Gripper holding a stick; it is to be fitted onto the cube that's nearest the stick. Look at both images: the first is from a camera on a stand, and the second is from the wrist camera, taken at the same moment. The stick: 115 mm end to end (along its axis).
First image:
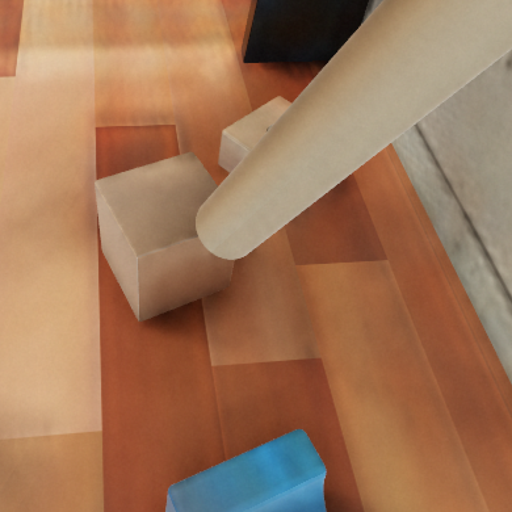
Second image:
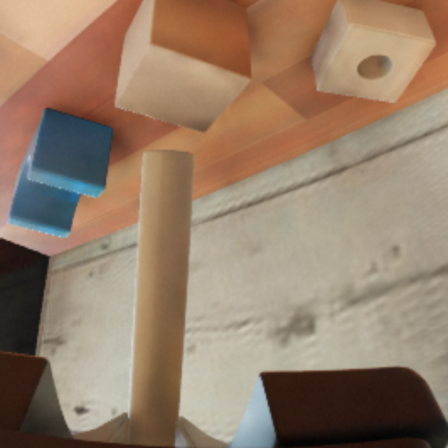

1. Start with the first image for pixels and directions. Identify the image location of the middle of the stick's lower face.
[225, 228]
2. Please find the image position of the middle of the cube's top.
[167, 199]
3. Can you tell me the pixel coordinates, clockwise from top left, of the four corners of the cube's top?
[92, 179], [193, 149], [244, 220], [136, 258]
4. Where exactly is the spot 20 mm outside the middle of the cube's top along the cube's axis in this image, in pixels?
[169, 138]
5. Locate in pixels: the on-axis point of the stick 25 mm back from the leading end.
[281, 178]
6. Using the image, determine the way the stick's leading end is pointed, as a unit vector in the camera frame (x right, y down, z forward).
[-0.37, 0.31, 0.88]
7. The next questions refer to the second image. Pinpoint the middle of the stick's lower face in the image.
[168, 153]
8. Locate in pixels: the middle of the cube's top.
[180, 93]
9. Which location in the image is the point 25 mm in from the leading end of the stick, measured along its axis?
[165, 237]
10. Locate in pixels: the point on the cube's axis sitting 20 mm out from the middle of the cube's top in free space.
[177, 155]
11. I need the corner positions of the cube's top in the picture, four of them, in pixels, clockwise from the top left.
[149, 43], [253, 79], [204, 134], [113, 107]
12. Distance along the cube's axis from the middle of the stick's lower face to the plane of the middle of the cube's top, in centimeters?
0.67 cm
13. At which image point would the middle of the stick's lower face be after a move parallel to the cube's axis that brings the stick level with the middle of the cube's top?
[170, 135]
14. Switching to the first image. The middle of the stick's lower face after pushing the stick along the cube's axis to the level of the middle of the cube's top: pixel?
[222, 247]
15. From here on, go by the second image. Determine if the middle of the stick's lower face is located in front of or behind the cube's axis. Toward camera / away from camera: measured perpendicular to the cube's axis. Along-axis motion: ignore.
behind
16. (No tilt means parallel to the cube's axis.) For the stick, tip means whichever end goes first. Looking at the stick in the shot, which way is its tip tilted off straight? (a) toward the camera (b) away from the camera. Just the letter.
a
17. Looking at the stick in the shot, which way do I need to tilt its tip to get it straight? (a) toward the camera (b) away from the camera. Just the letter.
b
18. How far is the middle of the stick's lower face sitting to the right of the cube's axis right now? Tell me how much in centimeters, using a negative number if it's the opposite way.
-0.23
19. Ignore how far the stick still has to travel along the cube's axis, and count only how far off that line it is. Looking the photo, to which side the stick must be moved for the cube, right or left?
Right
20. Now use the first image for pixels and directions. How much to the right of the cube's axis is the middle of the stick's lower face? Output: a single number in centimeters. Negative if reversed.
1.48
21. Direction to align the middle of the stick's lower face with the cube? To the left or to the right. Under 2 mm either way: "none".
left
